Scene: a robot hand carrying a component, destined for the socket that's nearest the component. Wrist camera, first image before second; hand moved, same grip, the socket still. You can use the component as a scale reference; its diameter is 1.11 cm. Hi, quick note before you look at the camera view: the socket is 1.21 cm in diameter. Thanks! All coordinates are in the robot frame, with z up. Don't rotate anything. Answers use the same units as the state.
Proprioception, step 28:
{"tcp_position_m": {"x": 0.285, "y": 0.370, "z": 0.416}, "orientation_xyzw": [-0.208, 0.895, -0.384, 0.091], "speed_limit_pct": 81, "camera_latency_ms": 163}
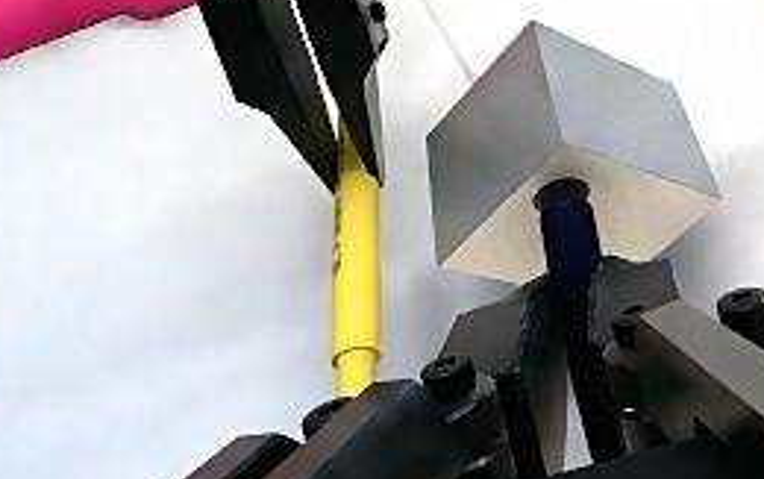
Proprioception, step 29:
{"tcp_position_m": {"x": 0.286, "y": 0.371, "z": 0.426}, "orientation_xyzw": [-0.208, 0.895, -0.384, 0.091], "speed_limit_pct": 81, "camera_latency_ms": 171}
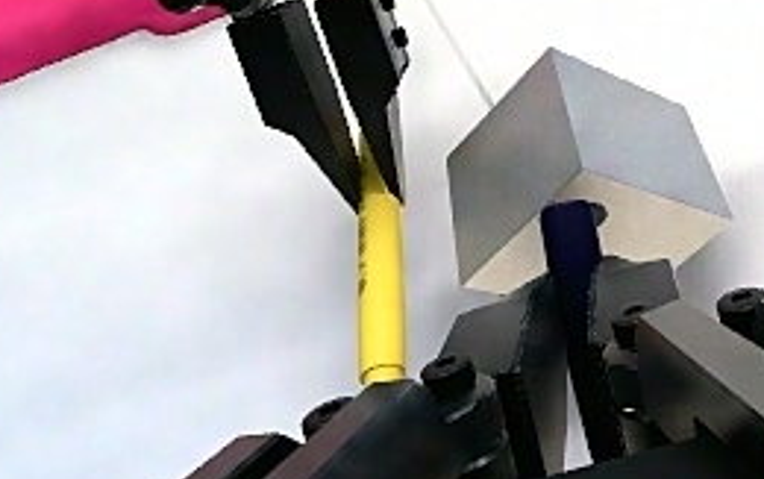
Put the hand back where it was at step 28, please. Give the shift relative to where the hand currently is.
{"x": -0.001, "y": -0.001, "z": -0.010}
